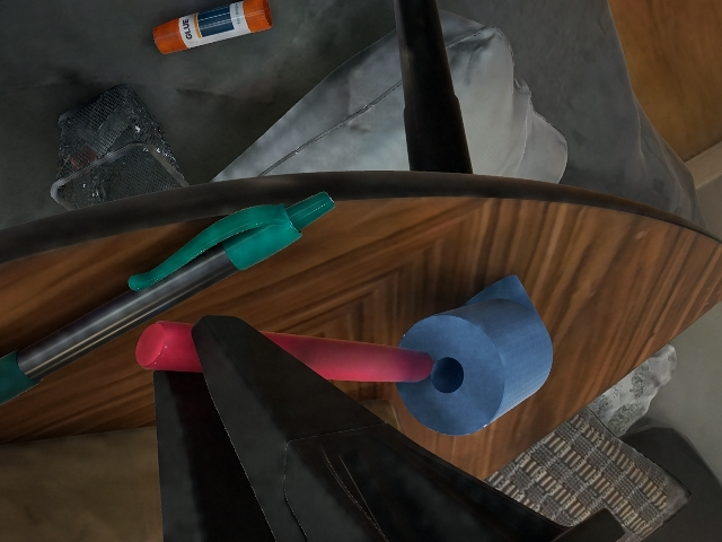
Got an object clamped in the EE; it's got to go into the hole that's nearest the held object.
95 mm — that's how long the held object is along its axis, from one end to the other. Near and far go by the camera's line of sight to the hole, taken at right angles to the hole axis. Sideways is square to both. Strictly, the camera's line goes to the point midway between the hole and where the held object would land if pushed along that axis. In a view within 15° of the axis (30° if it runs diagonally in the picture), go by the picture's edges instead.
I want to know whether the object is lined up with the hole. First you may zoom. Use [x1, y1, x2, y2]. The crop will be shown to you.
[320, 280, 480, 440]
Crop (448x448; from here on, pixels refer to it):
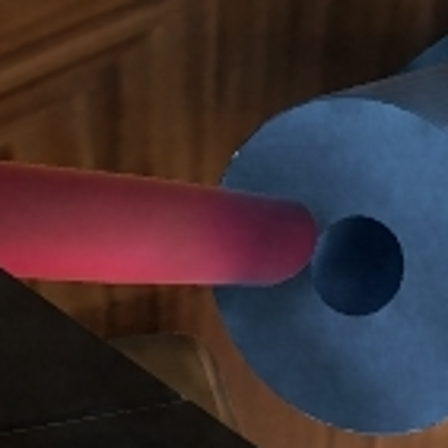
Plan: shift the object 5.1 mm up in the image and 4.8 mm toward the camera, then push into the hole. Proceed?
Not yet. That move goes the wrong way. Swing the object's tail end 14 degrees down in the image, pivoting on its leading end. Move the object 5.1 mm down in the image and 4.8 mm toward the camera. Then guide it straight in.
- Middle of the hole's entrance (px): x=356, y=266
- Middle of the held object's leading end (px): x=290, y=239
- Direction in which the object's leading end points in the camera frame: [0.60, 0.15, 0.79]
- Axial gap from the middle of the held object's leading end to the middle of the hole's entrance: 1.7 mm
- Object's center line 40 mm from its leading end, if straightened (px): x=81, y=323
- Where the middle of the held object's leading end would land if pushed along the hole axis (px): x=298, y=236
